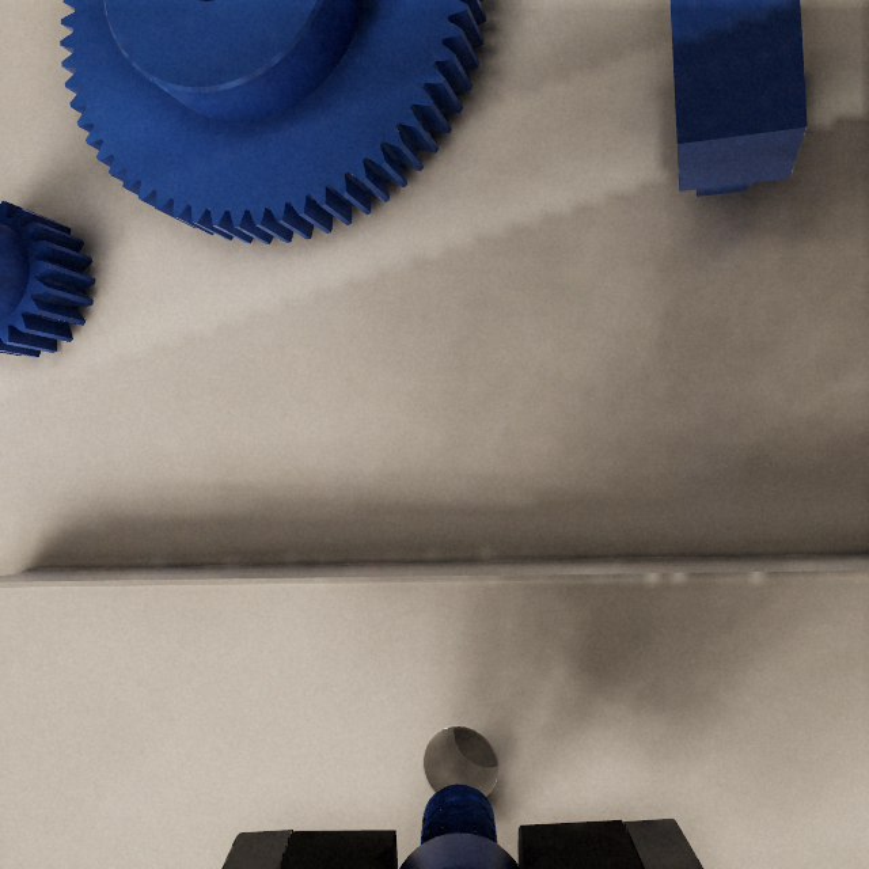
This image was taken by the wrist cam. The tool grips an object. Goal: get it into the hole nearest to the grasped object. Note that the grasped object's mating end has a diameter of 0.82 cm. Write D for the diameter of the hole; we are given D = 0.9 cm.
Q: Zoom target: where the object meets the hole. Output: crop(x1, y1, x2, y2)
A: crop(330, 639, 560, 869)
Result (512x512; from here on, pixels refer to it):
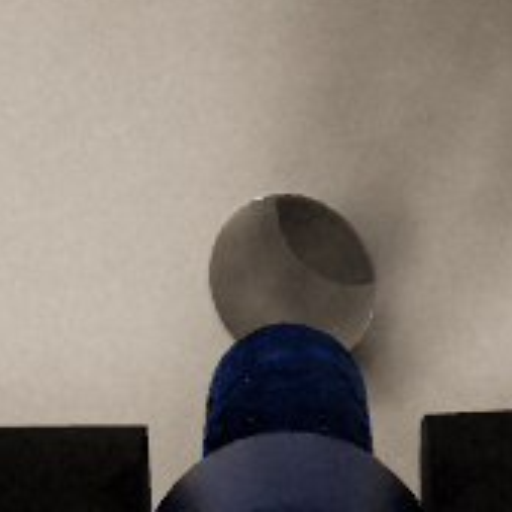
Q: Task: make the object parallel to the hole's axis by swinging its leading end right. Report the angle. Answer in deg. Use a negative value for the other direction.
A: +15
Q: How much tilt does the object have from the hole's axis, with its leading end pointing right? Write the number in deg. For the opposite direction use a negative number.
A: -15
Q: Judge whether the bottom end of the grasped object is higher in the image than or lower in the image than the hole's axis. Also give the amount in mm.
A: lower, 4.9 mm
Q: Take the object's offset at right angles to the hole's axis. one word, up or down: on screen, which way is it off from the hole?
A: down
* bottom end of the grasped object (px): (286, 400)
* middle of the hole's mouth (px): (290, 281)
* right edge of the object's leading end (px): (367, 401)
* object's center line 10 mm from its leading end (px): (288, 481)
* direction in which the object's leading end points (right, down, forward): [0.02, 0.06, 1.00]
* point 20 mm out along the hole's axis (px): (176, 424)
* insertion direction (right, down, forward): [0.28, 0.04, 0.96]
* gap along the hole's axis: 3.3 mm
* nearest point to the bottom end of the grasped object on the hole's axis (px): (274, 301)
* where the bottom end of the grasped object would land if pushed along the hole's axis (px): (302, 377)
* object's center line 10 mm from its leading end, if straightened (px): (232, 479)
